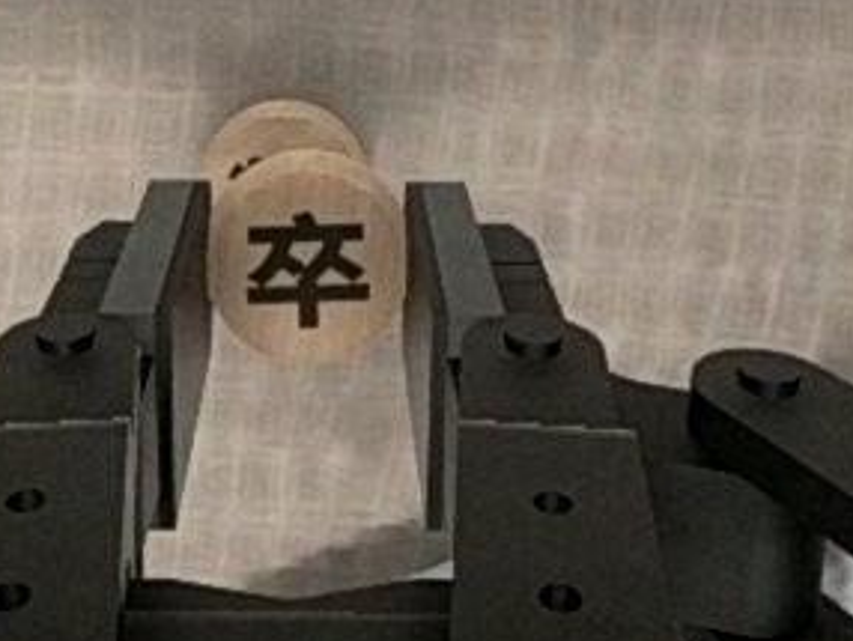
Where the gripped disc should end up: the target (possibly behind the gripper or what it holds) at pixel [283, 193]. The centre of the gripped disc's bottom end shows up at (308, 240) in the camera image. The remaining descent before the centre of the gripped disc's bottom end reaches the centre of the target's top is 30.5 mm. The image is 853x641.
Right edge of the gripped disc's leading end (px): (405, 240)
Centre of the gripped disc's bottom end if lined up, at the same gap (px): (280, 259)
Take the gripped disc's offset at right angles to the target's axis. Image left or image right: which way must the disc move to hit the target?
Image left
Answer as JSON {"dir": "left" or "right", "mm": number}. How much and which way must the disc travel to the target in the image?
{"dir": "left", "mm": 3.4}
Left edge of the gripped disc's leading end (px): (211, 240)
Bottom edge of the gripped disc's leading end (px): (308, 332)
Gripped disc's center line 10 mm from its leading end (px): (307, 268)
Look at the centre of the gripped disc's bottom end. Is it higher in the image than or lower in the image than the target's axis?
Higher
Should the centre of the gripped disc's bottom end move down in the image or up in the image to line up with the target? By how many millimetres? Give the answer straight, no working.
Down, 2.4 mm
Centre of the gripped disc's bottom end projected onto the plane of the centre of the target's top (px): (307, 176)
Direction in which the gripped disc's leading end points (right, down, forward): [-0.01, -0.15, 0.99]
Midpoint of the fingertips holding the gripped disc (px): (306, 283)
